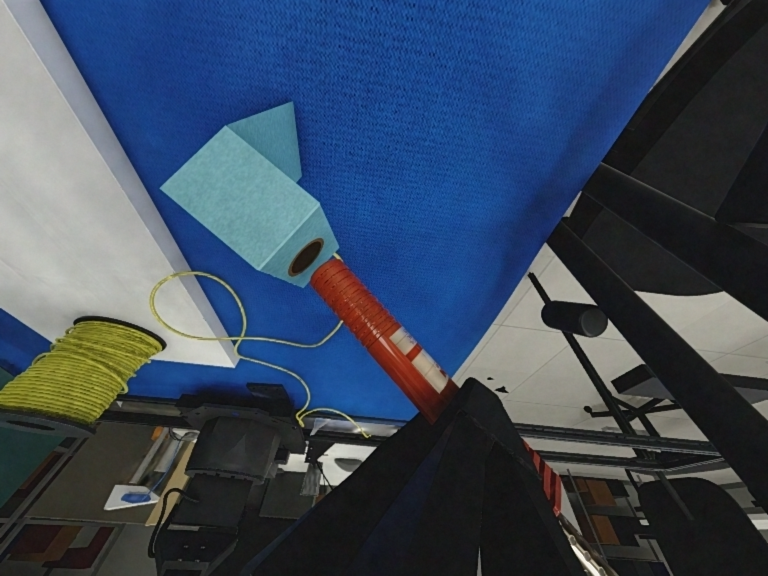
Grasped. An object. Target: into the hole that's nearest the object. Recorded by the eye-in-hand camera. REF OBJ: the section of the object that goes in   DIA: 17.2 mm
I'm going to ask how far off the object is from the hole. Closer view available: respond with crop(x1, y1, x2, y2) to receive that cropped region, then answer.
crop(220, 180, 460, 420)
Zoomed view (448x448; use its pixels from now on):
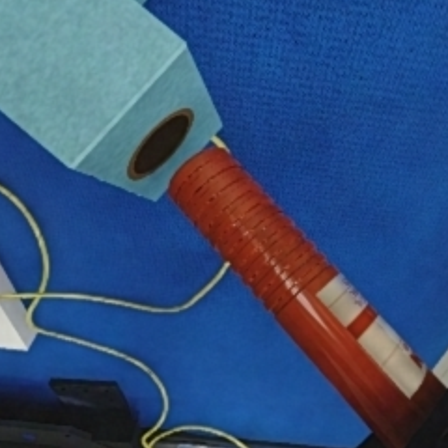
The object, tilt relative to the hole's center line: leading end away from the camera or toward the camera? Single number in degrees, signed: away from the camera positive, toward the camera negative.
8
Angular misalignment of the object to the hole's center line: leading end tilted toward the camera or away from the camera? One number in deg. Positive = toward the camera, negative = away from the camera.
-8
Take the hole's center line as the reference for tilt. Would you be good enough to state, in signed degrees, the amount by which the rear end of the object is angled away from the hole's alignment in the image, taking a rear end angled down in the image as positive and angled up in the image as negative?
+8°
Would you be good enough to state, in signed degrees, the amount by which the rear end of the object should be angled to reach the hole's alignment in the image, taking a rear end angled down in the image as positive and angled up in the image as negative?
-8°
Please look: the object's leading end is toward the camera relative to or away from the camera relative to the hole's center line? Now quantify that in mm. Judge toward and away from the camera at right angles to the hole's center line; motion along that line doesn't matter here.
2.4 mm toward
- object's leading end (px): (196, 170)
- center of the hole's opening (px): (162, 144)
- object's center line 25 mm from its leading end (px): (267, 251)
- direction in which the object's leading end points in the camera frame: [-0.67, -0.72, 0.18]
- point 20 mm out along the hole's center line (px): (227, 198)
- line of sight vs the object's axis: 67°
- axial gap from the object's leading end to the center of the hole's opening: 10.8 mm
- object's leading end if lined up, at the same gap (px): (197, 173)
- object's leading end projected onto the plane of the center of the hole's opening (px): (160, 141)
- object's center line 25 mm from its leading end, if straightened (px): (280, 240)
